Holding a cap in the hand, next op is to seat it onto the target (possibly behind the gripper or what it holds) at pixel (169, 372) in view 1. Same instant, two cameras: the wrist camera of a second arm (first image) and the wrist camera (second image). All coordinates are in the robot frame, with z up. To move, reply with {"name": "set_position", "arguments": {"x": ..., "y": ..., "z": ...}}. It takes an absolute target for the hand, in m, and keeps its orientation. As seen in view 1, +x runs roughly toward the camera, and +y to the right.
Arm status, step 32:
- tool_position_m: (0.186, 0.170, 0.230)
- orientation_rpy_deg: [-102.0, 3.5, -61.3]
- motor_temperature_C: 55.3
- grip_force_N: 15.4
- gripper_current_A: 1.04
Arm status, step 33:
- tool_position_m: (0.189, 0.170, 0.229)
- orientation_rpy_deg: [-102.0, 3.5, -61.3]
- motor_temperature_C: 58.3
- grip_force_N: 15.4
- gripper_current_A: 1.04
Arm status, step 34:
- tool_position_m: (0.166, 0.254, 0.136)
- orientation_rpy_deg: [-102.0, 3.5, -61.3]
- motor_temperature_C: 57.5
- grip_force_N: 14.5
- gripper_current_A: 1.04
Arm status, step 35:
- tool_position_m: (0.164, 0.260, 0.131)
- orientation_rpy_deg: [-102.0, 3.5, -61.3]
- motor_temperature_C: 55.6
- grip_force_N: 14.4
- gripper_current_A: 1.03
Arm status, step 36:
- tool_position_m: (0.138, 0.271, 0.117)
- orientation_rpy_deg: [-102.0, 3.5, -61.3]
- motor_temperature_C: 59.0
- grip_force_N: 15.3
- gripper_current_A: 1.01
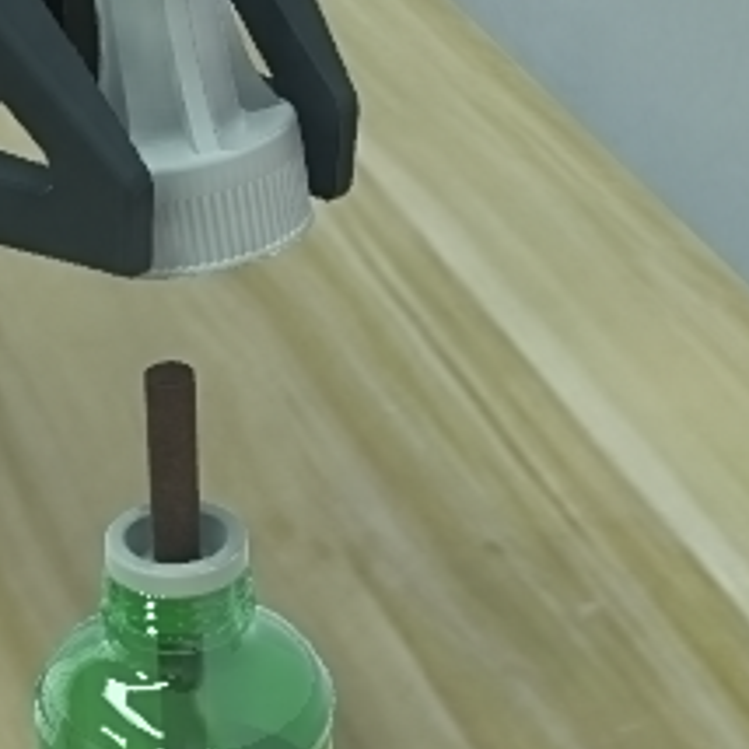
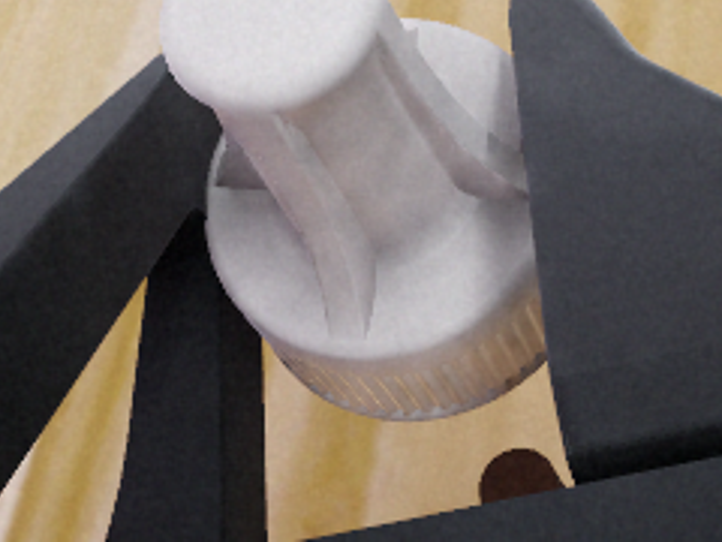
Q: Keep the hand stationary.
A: {"name": "set_position", "arguments": {"x": 0.138, "y": 0.271, "z": 0.117}}
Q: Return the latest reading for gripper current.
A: 1.01 A
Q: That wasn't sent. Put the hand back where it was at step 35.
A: {"name": "set_position", "arguments": {"x": 0.164, "y": 0.260, "z": 0.131}}
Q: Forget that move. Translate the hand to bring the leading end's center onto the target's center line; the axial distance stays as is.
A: {"name": "set_position", "arguments": {"x": 0.129, "y": 0.266, "z": 0.117}}
